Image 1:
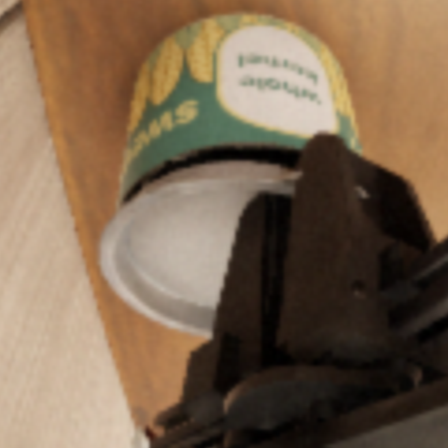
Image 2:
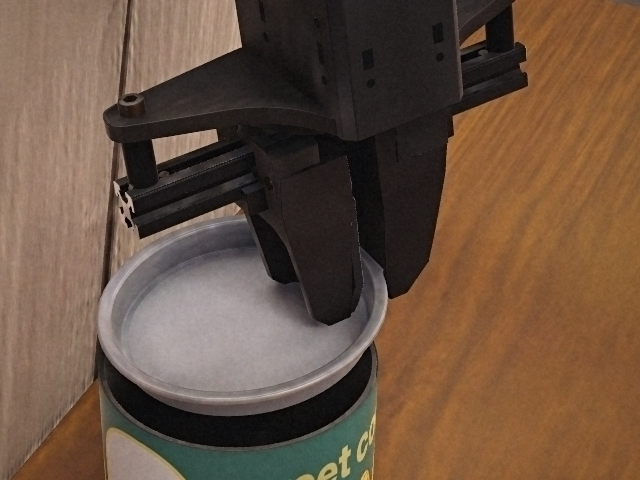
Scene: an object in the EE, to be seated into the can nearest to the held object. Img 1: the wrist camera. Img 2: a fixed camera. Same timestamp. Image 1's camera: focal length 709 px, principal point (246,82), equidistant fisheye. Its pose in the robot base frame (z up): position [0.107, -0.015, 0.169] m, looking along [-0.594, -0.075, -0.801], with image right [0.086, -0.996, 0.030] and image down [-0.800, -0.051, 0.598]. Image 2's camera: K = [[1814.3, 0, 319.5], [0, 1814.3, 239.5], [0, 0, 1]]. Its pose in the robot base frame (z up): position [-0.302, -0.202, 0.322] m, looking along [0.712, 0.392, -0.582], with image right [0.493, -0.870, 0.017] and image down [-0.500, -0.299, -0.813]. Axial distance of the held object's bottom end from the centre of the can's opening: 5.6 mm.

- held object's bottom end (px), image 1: (244,244)
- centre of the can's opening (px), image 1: (245,239)
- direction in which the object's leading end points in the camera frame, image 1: [0.04, -0.66, 0.75]
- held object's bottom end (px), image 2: (245,329)
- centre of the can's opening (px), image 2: (238,359)
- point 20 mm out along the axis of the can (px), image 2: (237,291)
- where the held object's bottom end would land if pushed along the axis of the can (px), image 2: (245,348)
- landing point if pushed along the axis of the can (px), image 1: (243,227)

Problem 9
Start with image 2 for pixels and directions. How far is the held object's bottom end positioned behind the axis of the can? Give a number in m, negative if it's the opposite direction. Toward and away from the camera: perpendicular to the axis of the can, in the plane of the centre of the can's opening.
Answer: +0.004

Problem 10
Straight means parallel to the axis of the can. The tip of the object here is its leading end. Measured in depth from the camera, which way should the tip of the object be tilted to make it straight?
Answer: Toward the camera

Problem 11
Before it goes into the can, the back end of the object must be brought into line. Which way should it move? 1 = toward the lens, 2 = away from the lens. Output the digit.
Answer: 2

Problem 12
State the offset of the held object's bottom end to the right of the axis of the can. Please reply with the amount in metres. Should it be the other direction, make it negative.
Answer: +0.002

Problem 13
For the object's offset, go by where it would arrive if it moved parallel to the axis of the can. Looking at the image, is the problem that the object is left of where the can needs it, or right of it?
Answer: It's right of it.

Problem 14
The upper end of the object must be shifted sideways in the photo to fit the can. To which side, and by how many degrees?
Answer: Right, 6°

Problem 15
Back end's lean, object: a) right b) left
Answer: b

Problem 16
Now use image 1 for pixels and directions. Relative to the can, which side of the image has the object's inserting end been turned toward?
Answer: Right

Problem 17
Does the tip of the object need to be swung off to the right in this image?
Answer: No.
